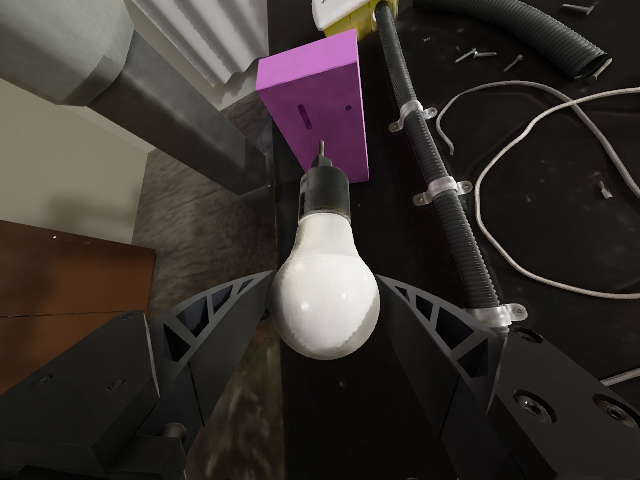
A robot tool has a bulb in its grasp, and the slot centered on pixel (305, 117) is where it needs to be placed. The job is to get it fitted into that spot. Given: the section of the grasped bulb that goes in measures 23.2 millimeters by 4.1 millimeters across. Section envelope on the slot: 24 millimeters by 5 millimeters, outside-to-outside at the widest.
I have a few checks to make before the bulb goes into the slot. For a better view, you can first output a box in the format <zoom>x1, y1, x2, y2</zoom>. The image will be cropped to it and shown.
<zoom>200, 100, 410, 310</zoom>
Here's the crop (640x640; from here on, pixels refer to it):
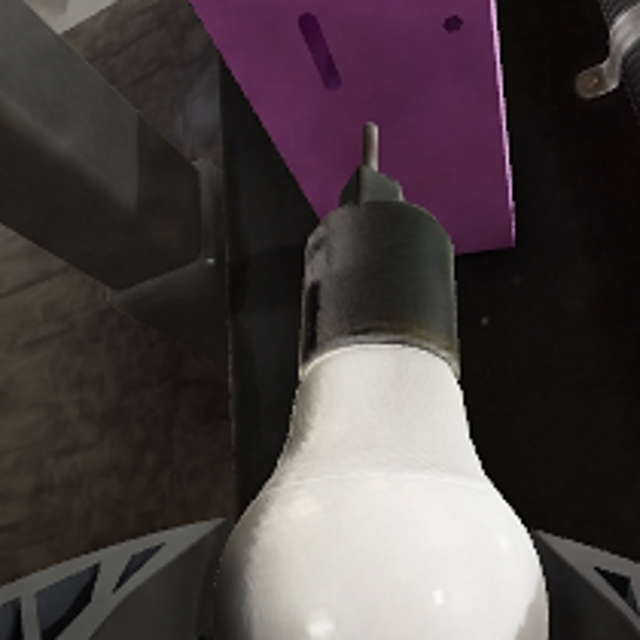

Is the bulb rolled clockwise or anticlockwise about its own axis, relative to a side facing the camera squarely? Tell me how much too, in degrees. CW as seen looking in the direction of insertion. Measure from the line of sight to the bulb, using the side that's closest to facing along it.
14° anticlockwise

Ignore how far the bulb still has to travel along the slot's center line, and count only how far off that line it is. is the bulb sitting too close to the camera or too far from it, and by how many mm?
too far from the camera, 4.9 mm

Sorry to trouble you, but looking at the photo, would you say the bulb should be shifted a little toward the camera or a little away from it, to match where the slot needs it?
toward

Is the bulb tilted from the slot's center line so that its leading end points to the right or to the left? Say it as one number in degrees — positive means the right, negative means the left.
0

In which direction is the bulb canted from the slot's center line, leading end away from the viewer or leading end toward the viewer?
Away

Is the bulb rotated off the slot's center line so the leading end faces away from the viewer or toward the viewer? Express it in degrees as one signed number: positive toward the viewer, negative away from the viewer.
-8

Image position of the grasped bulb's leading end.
[379, 158]

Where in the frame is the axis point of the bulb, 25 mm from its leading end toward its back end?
[379, 237]

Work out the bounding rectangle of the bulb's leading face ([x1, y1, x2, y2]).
[362, 121, 395, 191]

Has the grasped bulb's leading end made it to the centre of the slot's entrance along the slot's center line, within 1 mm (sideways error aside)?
No

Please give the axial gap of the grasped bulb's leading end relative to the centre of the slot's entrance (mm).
26.6

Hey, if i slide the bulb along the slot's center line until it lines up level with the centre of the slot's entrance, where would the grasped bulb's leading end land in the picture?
[380, 72]

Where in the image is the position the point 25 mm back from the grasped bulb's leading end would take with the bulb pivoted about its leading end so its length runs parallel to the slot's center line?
[379, 247]
